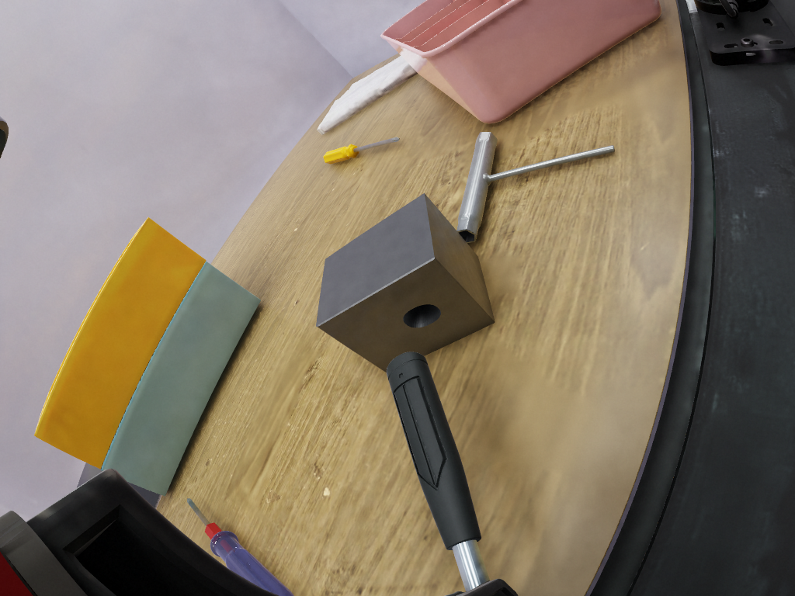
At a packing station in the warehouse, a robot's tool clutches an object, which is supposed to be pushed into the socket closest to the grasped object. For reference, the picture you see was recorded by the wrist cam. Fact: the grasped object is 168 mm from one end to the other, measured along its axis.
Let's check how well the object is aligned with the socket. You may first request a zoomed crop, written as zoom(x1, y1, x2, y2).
zoom(260, 250, 510, 500)
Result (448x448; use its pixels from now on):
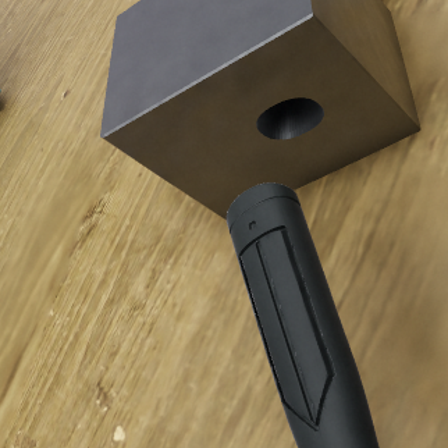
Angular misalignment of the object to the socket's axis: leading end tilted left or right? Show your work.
Leading end at x=259, y=202
50 mm back along its center line: x=316, y=382
If it were straight, that would be at x=270, y=397
The difference has a component of 47.7 px right
At about 4.87 px/mm, that's 47.7 / 4.87 = 9.8 mm
Its rear end leans asin(9.8 / 50) = 11° that way, so its leading end points left
So: Left
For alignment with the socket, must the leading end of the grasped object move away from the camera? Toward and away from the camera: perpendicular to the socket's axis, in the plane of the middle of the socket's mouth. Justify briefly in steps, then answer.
Leading end at x=259, y=202, socket at x=290, y=119
Gap along the axis ≈ 28.7 mm
Pushed straight in, it lands at x=255, y=113
Its miss has a component of 8.4 px toward the camera
Scale that way ≈ 2.4 px/mm
Offset = 8.4 / 2.4 = 3.5 mm
So: Yes
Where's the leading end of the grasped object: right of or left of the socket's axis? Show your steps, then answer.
Leading end at x=259, y=202, socket at x=290, y=119
Gap along the axis ≈ 28.7 mm
Pushed straight in, it lands at x=255, y=113
Its miss has a component of 34.5 px left
Scale that way ≈ 3.68 px/mm
Offset = 34.5 / 3.68 = 9.4 mm
So: Left
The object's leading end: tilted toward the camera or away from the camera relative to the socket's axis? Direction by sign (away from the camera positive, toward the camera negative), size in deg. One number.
5
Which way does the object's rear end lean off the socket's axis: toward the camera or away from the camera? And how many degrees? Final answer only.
5 degrees toward
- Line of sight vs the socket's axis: 50 degrees
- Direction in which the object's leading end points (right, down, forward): [-0.22, -0.63, 0.74]
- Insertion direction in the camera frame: [-0.03, -0.73, 0.68]
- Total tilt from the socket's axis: 13 degrees
